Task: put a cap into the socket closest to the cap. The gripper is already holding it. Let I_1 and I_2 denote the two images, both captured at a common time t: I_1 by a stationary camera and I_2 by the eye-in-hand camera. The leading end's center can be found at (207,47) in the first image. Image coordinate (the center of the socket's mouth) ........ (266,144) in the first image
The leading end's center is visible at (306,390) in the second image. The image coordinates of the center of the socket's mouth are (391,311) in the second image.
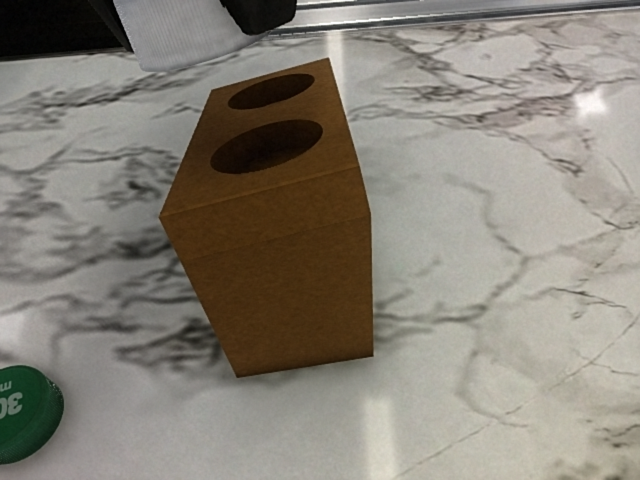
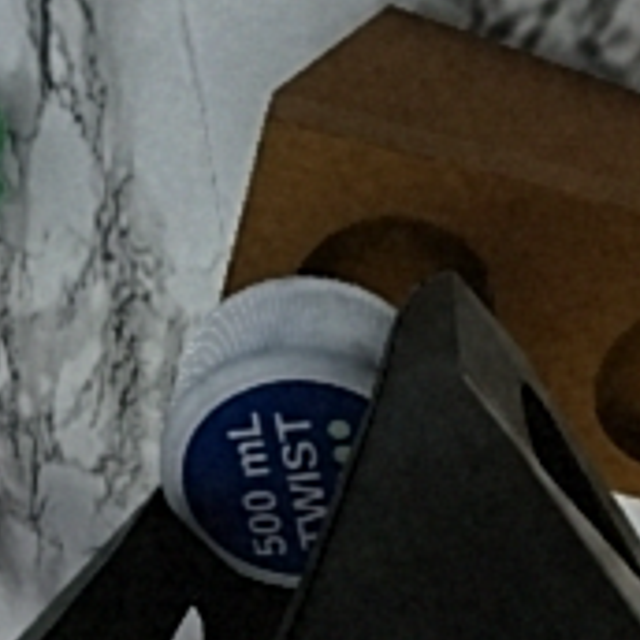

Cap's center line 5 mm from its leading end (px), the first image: (199,24)
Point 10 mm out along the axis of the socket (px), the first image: (254,110)
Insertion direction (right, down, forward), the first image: [0.25, 0.81, 0.53]
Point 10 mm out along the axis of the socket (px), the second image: (395,347)
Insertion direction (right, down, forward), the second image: [0.07, -0.32, 0.94]
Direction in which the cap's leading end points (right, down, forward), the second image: [0.06, -0.33, 0.94]
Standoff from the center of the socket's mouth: 30.4 mm
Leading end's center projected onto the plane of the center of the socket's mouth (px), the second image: (314,271)
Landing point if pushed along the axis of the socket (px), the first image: (251,168)

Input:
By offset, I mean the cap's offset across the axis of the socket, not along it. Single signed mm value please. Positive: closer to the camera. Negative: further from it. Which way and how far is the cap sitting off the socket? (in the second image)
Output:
7.1

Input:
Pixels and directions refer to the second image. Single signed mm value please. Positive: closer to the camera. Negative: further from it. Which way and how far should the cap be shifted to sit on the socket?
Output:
-7.1

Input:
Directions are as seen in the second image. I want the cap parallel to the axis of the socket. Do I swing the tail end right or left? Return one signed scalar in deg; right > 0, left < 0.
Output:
-0.1

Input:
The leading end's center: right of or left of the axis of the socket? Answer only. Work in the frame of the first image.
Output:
Left

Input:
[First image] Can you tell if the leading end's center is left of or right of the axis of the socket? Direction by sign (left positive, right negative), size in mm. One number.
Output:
+5.7
